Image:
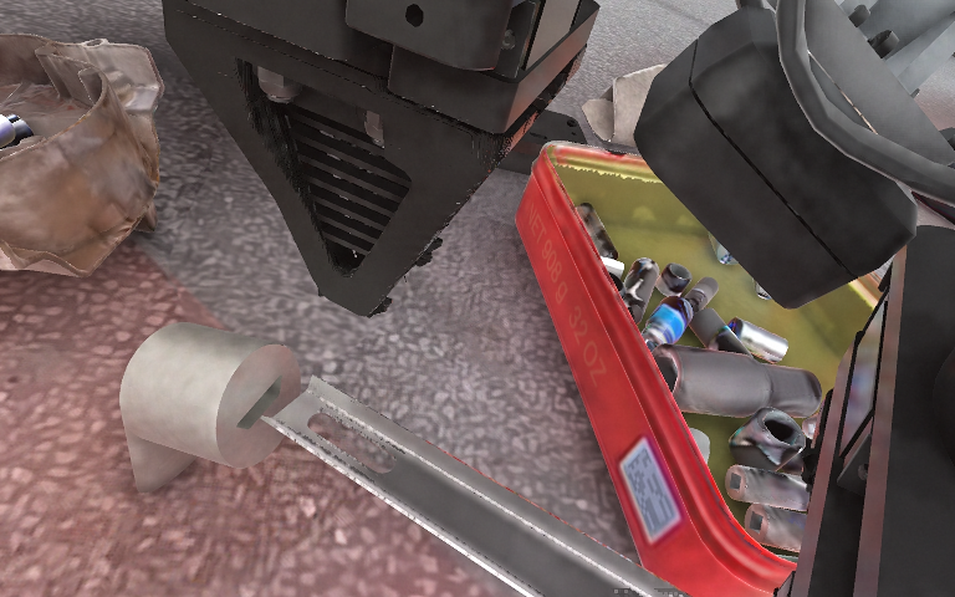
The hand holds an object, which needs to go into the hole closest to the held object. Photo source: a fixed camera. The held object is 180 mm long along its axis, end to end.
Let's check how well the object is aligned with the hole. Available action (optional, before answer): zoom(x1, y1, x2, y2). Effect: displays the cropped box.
zoom(160, 237, 520, 597)
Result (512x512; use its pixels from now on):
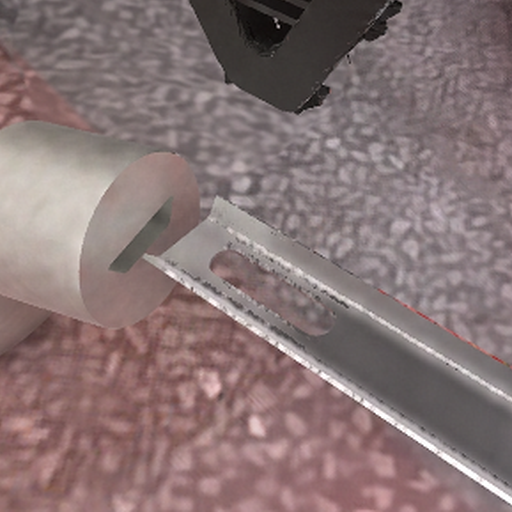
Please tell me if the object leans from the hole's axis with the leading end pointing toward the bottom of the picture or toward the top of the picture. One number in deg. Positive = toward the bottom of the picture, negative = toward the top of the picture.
-14
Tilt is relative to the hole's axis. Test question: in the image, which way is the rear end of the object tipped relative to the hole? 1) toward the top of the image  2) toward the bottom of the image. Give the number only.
2
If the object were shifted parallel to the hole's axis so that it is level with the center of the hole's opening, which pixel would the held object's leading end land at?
x=157, y=224
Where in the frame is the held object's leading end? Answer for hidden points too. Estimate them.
x=183, y=231
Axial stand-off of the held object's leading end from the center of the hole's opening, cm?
0.69 cm
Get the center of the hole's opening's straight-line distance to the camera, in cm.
19.3 cm
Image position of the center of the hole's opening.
x=145, y=238
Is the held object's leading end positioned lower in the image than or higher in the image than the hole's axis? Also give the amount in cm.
higher, 0.37 cm
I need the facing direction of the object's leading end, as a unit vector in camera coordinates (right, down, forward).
[-0.83, -0.36, 0.42]
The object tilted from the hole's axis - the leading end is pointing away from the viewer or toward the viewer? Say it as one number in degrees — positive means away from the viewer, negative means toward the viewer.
5
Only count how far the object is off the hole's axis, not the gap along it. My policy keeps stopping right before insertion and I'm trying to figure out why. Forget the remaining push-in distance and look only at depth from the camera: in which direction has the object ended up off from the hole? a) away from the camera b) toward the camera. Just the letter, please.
a
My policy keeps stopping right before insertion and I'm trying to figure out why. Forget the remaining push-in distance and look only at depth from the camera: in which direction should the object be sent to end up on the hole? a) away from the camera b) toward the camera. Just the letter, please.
b
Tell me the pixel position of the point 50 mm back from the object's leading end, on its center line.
x=361, y=342
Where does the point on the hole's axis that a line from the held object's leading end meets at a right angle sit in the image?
x=171, y=245
